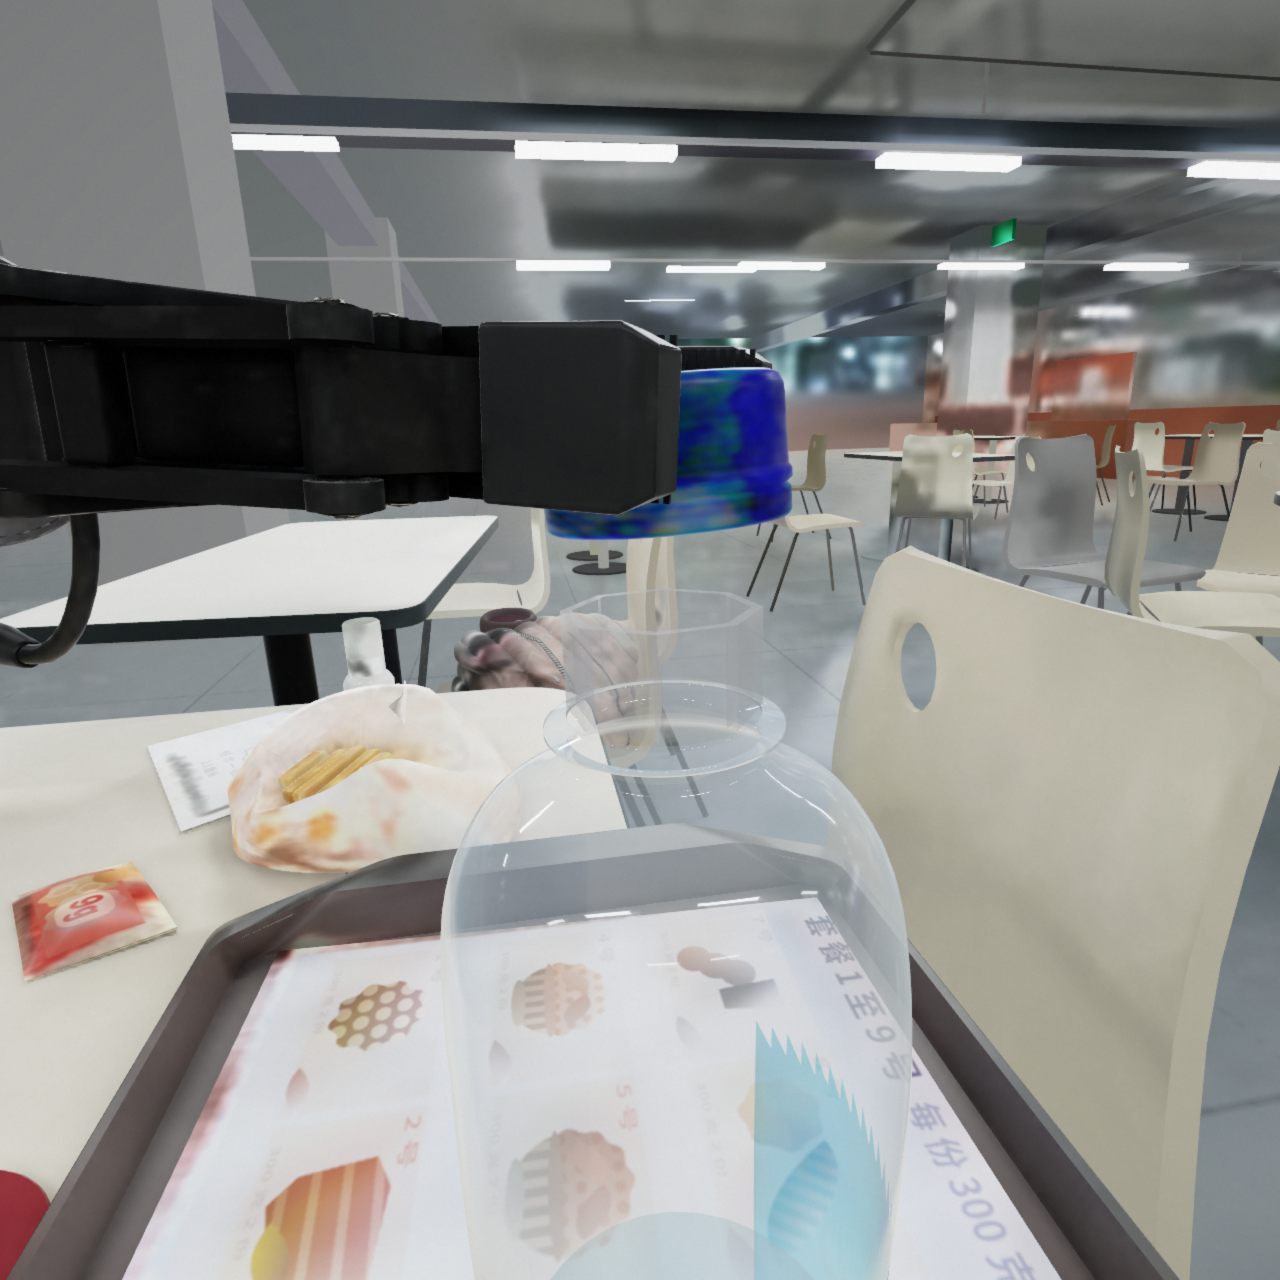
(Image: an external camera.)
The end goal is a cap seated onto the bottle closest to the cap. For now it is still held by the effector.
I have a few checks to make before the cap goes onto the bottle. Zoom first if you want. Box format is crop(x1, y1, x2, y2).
crop(470, 400, 820, 750)
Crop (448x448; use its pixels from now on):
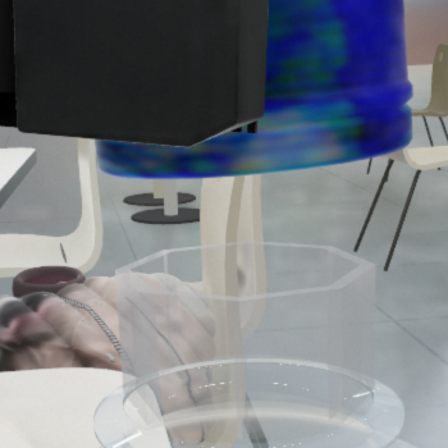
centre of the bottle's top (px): [244, 267]
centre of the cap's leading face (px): [254, 155]
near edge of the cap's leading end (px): [255, 175]
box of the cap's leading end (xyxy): [98, 135, 413, 180]
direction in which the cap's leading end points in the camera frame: [0.09, 0.96, 0.26]
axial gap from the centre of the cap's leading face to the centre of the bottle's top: 11.0 mm
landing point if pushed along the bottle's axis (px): [257, 261]

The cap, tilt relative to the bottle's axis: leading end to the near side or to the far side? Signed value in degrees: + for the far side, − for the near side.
0

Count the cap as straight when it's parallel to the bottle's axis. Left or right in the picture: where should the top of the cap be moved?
Right

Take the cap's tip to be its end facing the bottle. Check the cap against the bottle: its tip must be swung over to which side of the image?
Left

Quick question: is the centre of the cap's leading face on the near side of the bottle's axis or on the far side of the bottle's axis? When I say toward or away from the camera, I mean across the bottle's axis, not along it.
far side

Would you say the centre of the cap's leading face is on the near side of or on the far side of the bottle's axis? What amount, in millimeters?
far side, 2.4 mm
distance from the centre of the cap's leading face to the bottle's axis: 2.8 mm
